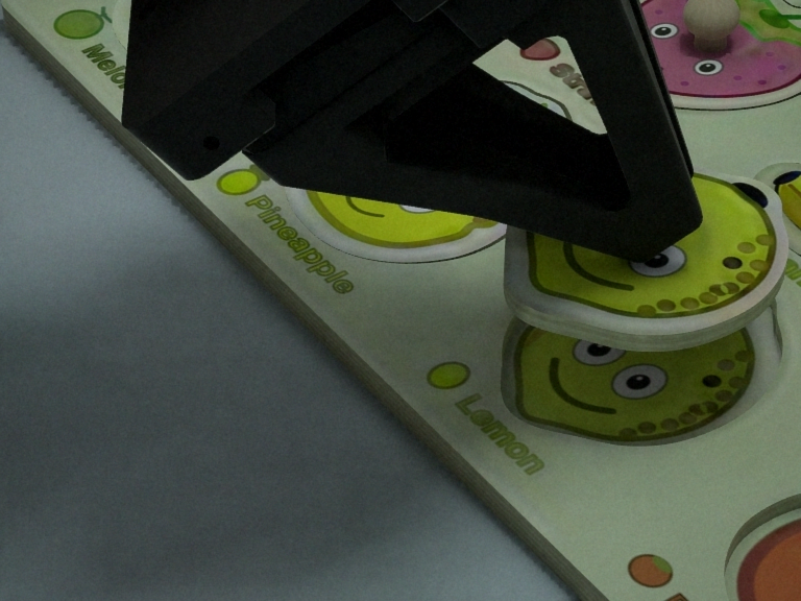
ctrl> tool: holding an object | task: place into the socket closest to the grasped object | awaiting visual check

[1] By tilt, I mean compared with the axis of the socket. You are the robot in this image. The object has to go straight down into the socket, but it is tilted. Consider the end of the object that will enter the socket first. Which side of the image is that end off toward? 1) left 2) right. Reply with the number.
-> 1
